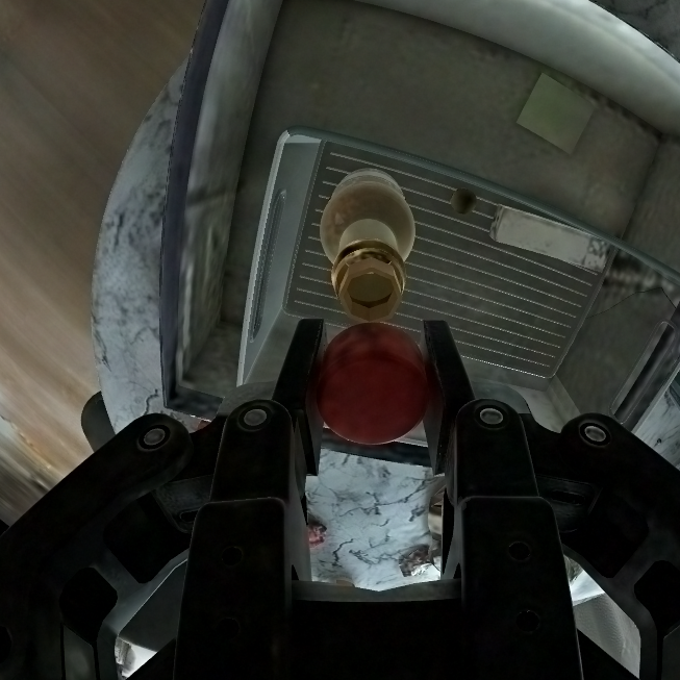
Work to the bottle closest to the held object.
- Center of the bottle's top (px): (370, 297)
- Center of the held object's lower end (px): (372, 368)
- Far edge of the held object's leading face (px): (374, 409)
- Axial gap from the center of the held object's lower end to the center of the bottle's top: 34.8 mm
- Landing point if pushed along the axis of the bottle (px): (371, 308)
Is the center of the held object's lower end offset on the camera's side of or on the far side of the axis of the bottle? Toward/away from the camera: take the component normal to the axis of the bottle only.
Far side
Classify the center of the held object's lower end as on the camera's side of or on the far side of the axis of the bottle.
Far side
